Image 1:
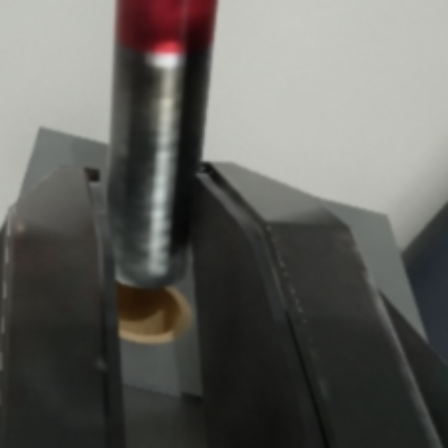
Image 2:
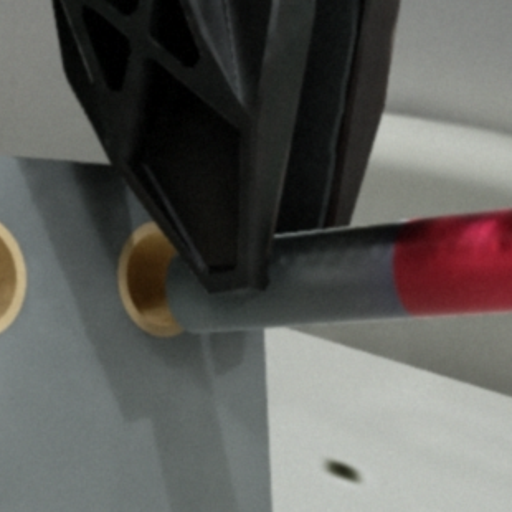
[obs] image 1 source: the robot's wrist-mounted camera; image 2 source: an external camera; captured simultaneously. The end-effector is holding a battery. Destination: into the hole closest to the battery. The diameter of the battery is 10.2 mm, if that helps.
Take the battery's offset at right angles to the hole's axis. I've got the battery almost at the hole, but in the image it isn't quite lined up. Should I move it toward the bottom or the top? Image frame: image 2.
top
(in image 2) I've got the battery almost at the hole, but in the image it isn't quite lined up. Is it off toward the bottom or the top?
bottom
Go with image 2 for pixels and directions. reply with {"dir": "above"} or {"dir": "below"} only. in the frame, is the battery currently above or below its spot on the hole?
{"dir": "below"}
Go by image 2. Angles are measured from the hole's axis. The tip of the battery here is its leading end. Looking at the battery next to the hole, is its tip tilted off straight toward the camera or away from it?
Its tip is tilted off toward the camera.
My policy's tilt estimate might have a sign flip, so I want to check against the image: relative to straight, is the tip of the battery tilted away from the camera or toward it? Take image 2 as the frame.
The tip is tilted toward the camera.
